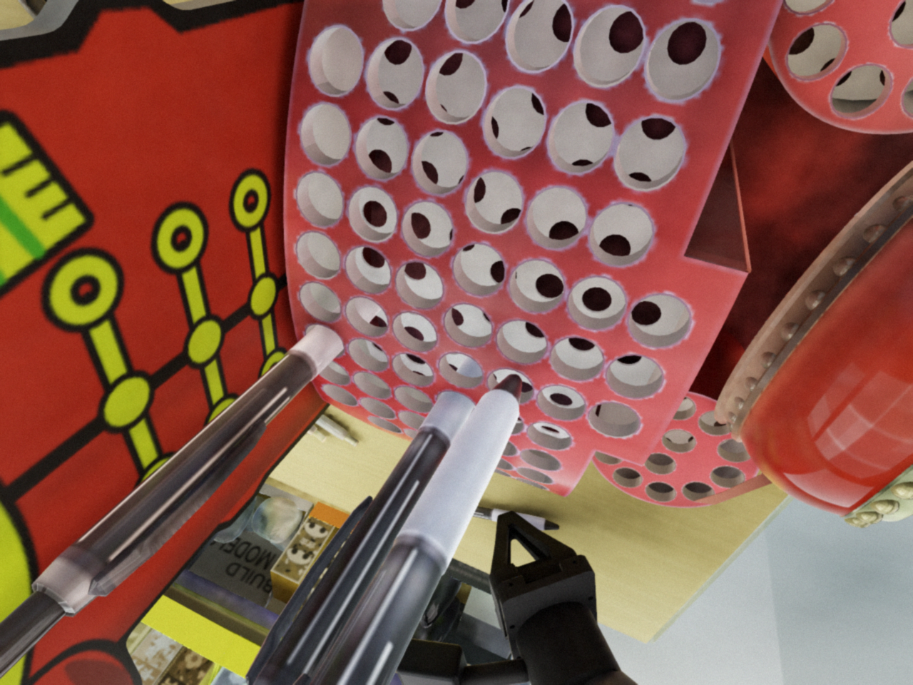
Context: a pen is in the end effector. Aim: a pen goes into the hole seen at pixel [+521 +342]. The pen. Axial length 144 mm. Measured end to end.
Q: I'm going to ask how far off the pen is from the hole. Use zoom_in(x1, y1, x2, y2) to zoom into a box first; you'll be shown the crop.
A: zoom_in(430, 310, 630, 510)
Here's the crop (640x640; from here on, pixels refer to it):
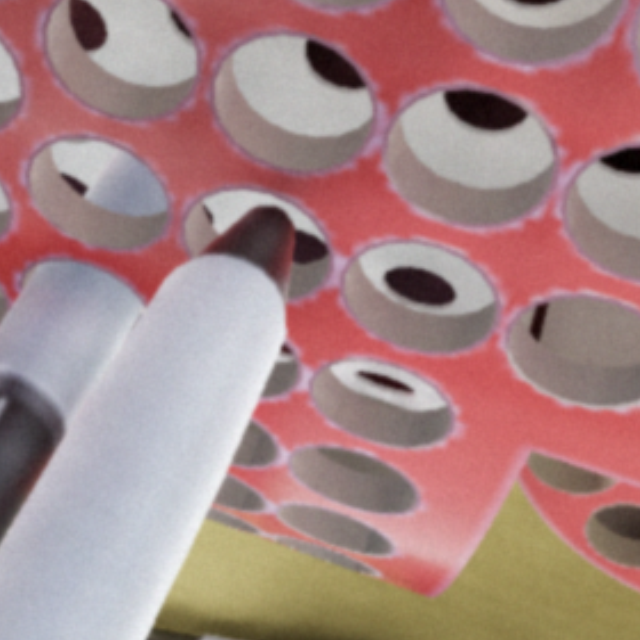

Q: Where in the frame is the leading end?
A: (274,217)

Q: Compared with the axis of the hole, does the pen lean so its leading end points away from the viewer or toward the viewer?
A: Away

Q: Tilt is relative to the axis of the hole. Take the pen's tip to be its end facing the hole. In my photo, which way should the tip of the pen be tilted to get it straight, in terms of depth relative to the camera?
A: Toward the camera

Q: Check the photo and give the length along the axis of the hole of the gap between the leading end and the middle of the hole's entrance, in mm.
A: 2.2 mm

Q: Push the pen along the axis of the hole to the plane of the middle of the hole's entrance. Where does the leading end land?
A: (281,201)

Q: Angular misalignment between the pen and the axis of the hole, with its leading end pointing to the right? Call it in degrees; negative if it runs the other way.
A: +3

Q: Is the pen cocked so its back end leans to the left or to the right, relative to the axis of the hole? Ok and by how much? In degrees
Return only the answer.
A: Left, 3°

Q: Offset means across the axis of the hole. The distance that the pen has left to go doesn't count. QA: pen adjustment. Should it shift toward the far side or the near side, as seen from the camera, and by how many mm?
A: Near side, 9.9 mm

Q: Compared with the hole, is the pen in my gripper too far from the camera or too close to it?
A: It's too far from the camera.

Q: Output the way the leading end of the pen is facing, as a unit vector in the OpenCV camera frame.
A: [0.38, -0.50, 0.78]

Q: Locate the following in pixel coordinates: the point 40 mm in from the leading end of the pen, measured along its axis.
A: (89,560)

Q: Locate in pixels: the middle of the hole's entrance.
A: (291,103)
